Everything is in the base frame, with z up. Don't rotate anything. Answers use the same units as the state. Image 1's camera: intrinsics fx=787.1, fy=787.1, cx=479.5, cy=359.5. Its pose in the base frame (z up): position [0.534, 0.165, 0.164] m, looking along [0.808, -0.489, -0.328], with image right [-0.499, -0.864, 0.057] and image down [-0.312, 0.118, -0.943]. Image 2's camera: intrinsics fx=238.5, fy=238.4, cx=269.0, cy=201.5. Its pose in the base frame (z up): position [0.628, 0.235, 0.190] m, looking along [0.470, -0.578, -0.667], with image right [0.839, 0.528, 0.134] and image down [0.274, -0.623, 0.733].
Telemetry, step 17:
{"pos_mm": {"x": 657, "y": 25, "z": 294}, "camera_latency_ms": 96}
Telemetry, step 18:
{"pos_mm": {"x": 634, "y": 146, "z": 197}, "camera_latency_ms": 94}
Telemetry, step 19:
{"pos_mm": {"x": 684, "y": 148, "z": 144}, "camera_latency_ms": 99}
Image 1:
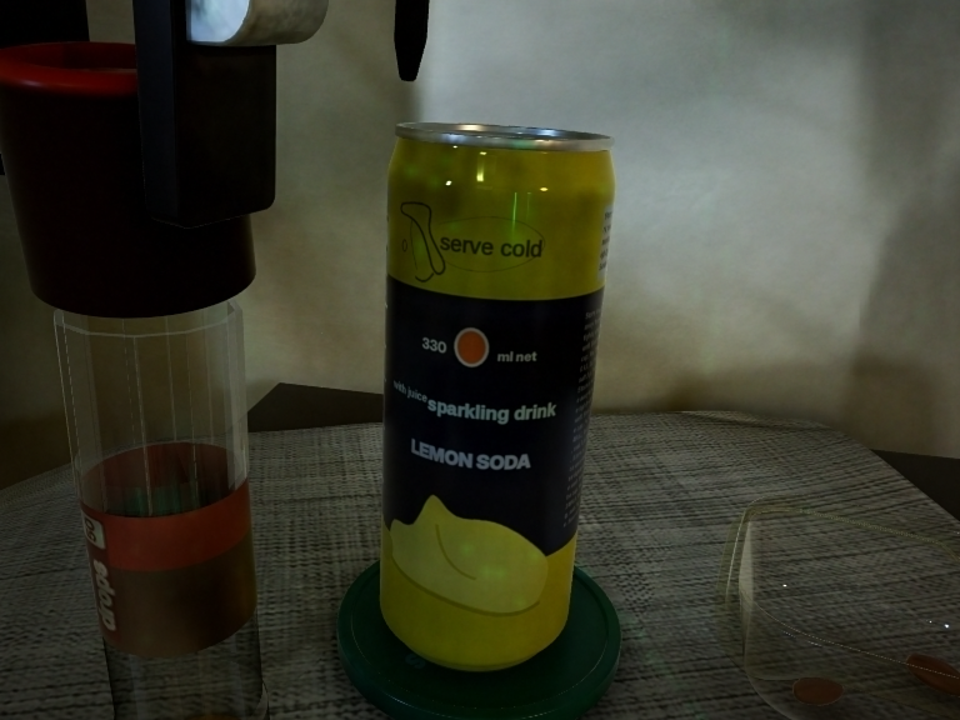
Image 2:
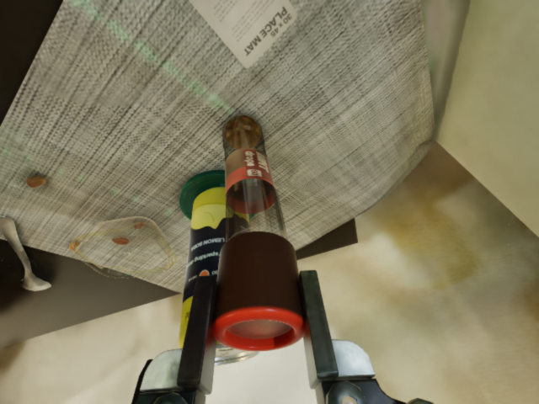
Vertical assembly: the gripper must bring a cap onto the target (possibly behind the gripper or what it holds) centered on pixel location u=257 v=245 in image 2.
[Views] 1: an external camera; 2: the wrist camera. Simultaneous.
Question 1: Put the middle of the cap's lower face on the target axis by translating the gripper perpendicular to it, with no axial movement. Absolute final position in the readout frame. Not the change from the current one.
{"x": 684, "y": 148, "z": 144}
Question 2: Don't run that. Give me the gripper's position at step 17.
{"x": 657, "y": 25, "z": 294}
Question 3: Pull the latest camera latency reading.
99 ms
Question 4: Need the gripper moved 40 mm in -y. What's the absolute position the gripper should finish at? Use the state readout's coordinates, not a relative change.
{"x": 684, "y": 108, "z": 144}
